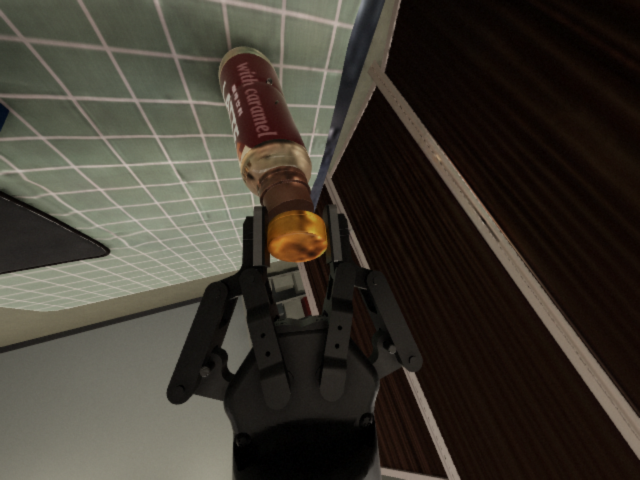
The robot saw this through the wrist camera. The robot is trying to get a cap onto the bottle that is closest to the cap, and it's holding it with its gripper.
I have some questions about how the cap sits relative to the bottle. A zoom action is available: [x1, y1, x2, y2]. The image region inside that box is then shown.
[270, 160, 380, 270]
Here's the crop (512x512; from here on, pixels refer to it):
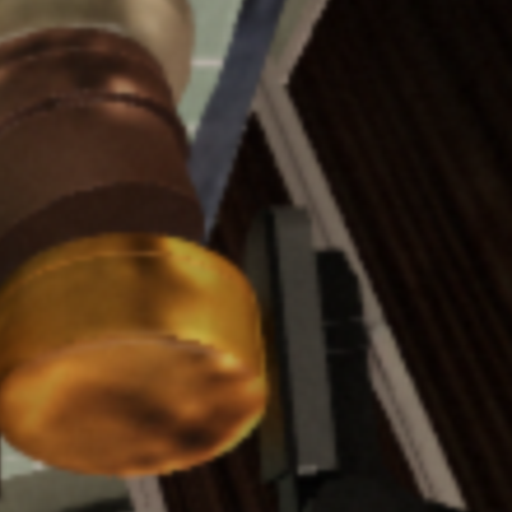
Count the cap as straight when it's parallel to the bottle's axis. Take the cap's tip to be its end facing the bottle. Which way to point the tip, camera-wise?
Toward the camera.
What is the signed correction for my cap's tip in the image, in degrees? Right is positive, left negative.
-11°
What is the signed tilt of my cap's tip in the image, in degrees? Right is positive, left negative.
11°
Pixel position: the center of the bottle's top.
(100, 254)
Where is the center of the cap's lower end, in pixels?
(126, 322)
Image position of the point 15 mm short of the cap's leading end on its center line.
(130, 408)
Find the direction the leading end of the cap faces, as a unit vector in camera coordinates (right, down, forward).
[-0.11, -0.83, 0.55]
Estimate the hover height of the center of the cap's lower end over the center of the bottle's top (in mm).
12.7 mm
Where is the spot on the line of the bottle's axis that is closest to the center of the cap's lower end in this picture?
(121, 324)
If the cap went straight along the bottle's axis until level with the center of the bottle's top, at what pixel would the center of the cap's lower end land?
(104, 252)
